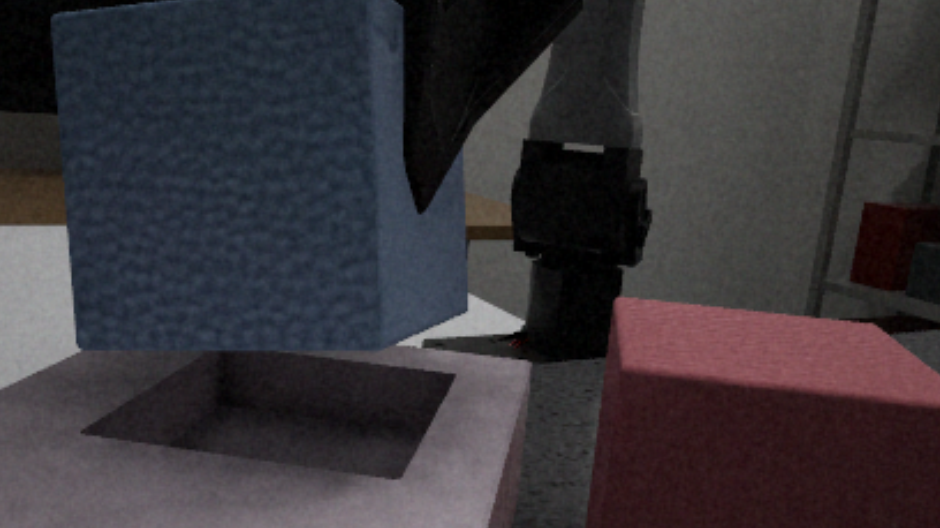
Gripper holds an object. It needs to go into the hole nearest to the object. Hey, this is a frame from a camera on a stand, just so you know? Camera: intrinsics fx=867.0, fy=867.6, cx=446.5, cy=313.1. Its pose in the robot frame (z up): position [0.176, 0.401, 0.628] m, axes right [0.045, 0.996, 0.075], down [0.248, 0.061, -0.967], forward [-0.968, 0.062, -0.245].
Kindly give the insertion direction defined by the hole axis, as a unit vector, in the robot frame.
[0.00, 0.00, -1.00]
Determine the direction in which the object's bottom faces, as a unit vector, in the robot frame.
[0.15, 0.10, -0.98]
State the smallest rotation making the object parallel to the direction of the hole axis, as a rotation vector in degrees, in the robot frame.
[-6, 9, 0]
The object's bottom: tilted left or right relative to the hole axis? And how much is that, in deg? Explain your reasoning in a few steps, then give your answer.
Bottom at (295, 330)
50 mm back along its center line: (280, 63)
If it were straight, that would be at (304, 59)
The difference has a component of 24.1 px left
At about 5.6 px/mm, that's 24.1 / 5.6 = 4.3 mm
Its tail end leans asin(4.3 / 50) = 5° that way, so its bottom points right
Final answer: 5° right
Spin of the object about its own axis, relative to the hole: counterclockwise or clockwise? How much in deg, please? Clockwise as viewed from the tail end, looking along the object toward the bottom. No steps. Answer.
5° clockwise
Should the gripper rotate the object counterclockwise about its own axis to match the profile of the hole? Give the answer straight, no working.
yes
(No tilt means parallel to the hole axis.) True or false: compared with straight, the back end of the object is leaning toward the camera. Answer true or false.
false
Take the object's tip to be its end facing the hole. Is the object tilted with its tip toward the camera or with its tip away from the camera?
It's tilted 9° with its tip toward the camera.
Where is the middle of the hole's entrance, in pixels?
(293, 399)
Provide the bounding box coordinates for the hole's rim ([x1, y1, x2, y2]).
[76, 344, 457, 480]
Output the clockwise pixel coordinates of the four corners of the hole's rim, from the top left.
(76, 433), (219, 344), (457, 374), (400, 480)
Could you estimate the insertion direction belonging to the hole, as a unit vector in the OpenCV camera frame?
[-0.07, 0.97, 0.24]
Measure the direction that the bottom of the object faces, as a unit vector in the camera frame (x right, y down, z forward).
[0.04, 0.99, 0.10]
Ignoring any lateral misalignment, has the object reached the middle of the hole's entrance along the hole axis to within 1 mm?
no
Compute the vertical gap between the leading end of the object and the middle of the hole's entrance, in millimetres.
14.1
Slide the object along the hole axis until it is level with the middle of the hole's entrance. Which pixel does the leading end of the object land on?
(293, 399)
